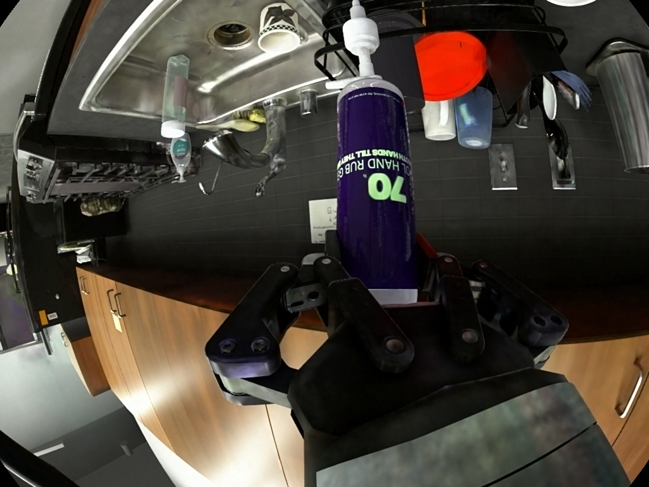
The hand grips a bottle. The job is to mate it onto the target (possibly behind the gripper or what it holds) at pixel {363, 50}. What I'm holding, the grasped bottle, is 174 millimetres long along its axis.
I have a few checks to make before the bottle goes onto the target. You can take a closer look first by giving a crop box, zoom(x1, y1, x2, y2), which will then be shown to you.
zoom(260, 20, 440, 200)
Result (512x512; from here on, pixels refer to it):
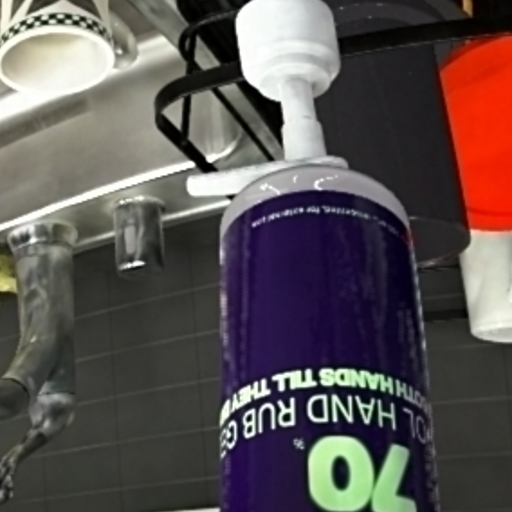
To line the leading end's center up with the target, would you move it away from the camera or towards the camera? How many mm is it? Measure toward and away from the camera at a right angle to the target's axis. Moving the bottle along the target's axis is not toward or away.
Towards, 1 mm
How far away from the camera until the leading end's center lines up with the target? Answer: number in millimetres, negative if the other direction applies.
-1
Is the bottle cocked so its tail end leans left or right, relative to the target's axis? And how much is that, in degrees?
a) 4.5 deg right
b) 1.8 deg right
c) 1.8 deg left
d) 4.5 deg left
c
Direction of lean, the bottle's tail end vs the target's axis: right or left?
Left
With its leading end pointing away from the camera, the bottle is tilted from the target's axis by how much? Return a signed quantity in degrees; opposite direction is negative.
+17.0
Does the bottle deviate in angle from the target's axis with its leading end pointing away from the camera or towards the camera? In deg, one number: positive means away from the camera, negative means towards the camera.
+17.0
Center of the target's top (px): (294, 85)
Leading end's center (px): (314, 220)
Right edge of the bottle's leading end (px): (401, 216)
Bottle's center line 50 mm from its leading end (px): (324, 388)
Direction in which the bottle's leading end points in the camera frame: [0.03, -0.98, 0.17]
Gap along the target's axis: 43 mm
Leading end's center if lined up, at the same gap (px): (312, 219)
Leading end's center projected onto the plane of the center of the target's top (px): (295, 86)
